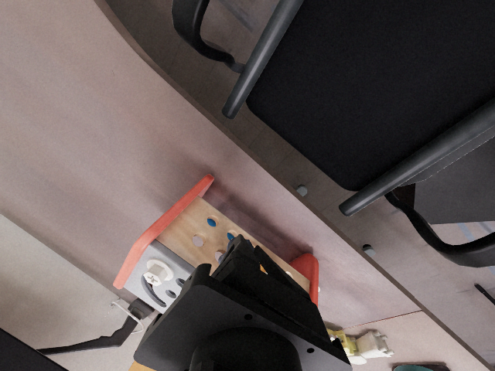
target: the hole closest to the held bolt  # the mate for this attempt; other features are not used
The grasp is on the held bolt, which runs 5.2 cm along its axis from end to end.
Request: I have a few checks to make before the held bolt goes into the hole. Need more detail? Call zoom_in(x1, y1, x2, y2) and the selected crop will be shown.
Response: zoom_in(180, 210, 280, 310)
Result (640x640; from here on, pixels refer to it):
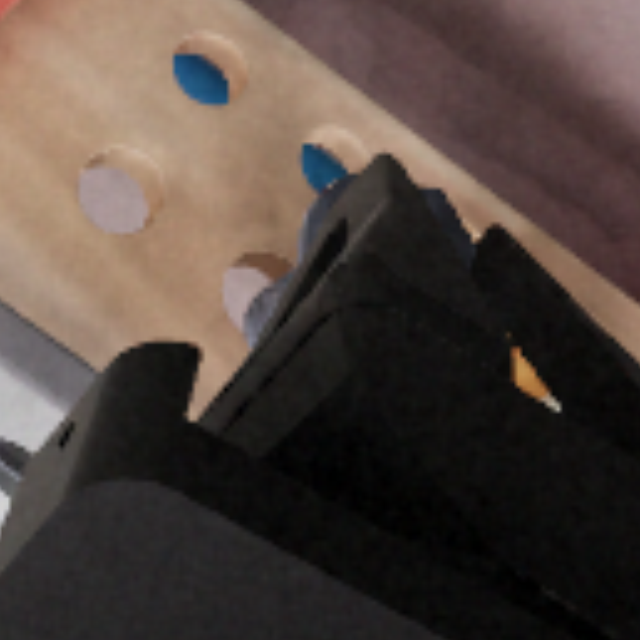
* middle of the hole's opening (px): (263, 294)
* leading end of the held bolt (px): (275, 329)
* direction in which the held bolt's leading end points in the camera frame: [-0.54, 0.55, 0.63]
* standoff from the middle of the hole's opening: 1 mm
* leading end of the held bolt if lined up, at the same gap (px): (265, 293)
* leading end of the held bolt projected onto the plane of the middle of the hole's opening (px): (273, 330)
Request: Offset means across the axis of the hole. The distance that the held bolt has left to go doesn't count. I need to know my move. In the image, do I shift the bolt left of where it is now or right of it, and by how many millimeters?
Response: Left of it, 3 mm
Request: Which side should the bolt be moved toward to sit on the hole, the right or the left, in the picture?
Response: left
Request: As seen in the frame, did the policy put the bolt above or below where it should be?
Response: Below
